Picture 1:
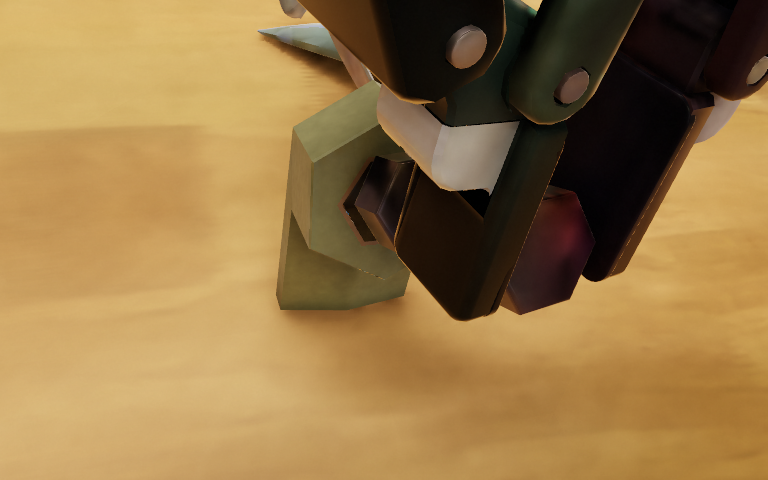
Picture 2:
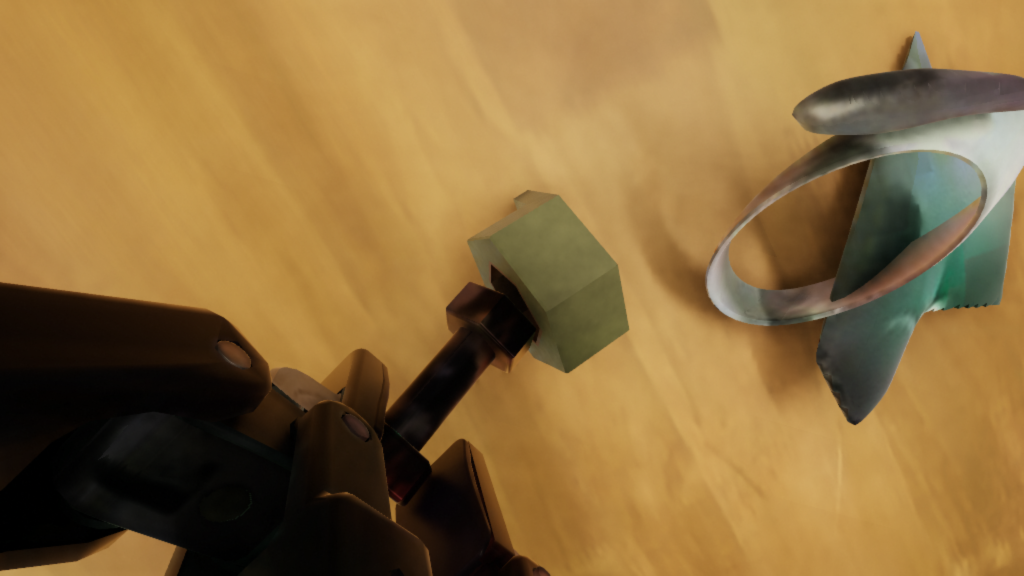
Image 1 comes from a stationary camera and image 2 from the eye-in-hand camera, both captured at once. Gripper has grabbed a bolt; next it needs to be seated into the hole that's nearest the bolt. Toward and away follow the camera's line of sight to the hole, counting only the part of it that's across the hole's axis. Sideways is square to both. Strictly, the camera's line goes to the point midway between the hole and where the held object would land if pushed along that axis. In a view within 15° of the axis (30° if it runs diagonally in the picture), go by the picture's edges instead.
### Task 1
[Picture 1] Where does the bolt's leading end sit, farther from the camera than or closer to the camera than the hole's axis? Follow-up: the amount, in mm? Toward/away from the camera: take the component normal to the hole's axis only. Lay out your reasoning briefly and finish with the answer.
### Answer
Picture 1: leading end at (396, 195), hole at (392, 200)
Picture 2: leading end at (503, 311), hole at (513, 304)
Let g be the gap along the axis, d the offset away from picture 1's camera, and s the offset to the right in picture 1
s ≈ 1.5 mm
In picture 1 it looks -0.6 mm out along the axis: 0.56 g + 0.83 d - 0.01 s = -0.6
In picture 2 it looks 3.1 mm out along the axis: 0.97 g + 0.22 d - 0.09 s = 3.1
Solving: g = 4.1 mm, d = -3.5 mm
Final answer: 3.5 mm closer
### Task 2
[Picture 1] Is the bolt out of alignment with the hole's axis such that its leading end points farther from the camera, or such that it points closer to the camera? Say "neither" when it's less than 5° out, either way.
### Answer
neither
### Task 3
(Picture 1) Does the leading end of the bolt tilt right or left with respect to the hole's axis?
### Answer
Left
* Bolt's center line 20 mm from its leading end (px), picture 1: (450, 216)
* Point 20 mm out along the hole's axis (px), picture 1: (423, 245)
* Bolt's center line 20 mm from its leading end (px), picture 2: (451, 373)
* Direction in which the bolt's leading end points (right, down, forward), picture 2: [0.60, -0.70, 0.40]
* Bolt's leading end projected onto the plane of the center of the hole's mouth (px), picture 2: (517, 302)
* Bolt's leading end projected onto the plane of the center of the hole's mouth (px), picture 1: (390, 186)
